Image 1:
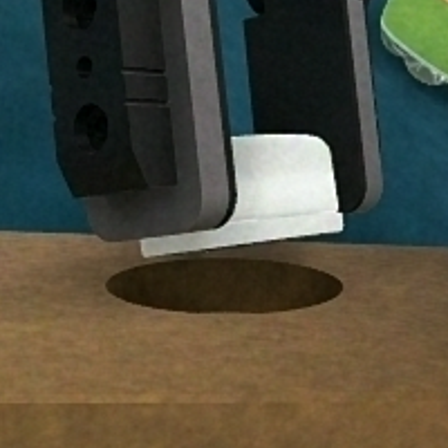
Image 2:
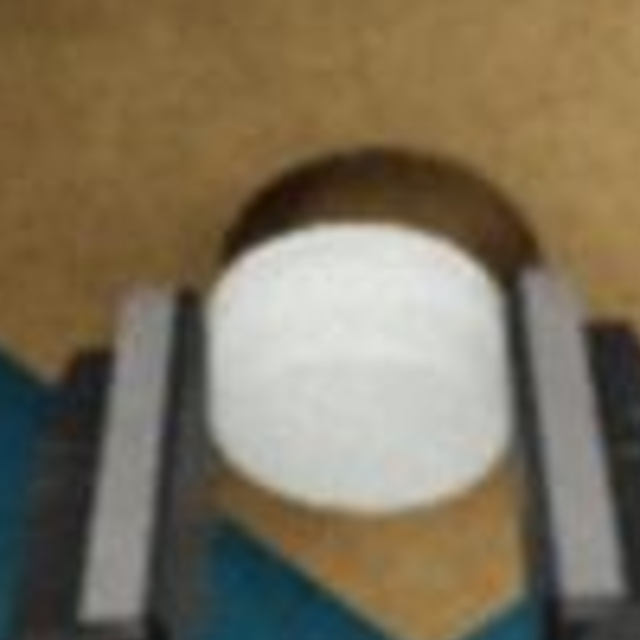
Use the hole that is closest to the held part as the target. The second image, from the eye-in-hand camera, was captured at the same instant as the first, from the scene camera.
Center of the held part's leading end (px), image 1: [246, 247]
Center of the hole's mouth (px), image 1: [228, 282]
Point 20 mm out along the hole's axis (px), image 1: [236, 155]
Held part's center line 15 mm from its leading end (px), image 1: [235, 153]
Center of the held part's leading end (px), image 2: [355, 315]
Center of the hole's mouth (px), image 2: [379, 290]
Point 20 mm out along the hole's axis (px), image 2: [386, 411]
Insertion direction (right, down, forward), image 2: [-0.04, -0.50, 0.87]
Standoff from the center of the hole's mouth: 5 mm
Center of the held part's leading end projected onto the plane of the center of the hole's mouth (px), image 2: [354, 285]
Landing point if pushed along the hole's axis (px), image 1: [244, 280]

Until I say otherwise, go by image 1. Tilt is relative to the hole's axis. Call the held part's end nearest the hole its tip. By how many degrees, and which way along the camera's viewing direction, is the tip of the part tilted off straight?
11° toward the camera

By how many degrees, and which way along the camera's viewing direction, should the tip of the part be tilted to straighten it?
11° away from the camera

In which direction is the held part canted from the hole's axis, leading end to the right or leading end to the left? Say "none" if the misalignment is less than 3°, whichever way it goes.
Right

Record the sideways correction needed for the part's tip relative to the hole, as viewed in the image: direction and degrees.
Left, 10°

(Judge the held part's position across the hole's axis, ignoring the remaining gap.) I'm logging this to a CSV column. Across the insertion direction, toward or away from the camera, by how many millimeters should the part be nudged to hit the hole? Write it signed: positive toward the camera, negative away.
1

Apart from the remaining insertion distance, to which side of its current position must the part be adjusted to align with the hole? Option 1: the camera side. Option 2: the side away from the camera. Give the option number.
1
